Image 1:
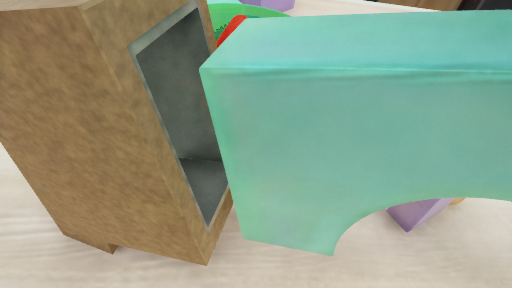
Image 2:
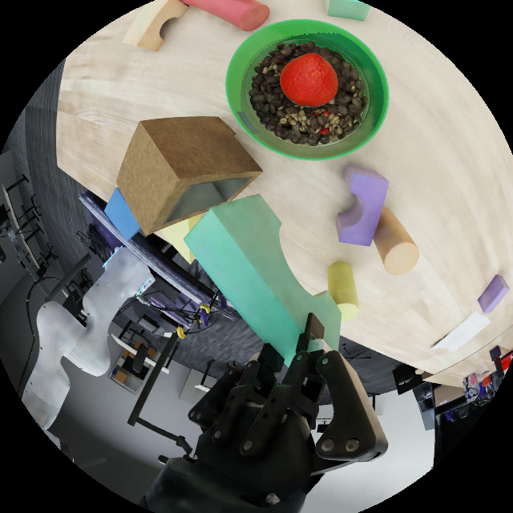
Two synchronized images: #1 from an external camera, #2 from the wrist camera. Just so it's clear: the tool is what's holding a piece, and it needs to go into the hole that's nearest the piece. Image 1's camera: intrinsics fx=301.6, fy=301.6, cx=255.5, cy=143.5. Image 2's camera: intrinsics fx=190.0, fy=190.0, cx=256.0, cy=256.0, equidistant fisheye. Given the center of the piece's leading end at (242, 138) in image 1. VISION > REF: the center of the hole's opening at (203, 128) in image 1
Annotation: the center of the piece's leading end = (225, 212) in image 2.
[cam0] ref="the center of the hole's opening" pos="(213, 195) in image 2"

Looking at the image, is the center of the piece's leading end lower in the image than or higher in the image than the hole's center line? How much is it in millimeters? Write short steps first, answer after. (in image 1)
Leading end at (242, 138), hole at (203, 128)
Gap along the axis ≈ 16.4 mm
Pushed straight in, it lands at (202, 135)
Its miss has a component of 7.4 px toward the bottom of the picture
Scale that way ≈ 2.57 px/mm
Offset = 7.4 / 2.57 = 2.9 mm
=> 2.9 mm lower
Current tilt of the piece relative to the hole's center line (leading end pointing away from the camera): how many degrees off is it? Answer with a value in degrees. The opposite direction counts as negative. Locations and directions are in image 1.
-1
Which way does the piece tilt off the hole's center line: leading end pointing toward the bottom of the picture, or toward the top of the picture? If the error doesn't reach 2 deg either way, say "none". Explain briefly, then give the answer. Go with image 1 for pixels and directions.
Leading end at (242, 138)
50 mm back along its center line: (387, 153)
If it were straight, that would be at (387, 151)
The difference has a component of 1.3 px toward the bottom of the picture
At about 3.09 px/mm, that's 1.3 / 3.09 = 0.4 mm
Its rear end leans asin(0.4 / 50) = 0° that way
=> none
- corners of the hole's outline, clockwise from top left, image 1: (135, 55), (197, 5), (237, 164), (207, 227)
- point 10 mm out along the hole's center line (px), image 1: (227, 129)
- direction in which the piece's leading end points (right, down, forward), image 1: [-0.95, -0.10, 0.29]
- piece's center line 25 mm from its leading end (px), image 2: (243, 236)
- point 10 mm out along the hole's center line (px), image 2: (220, 205)
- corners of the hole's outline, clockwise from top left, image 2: (191, 185), (251, 177), (225, 201), (166, 222)
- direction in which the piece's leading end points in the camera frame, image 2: [-0.60, -0.80, -0.10]
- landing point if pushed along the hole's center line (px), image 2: (213, 196)
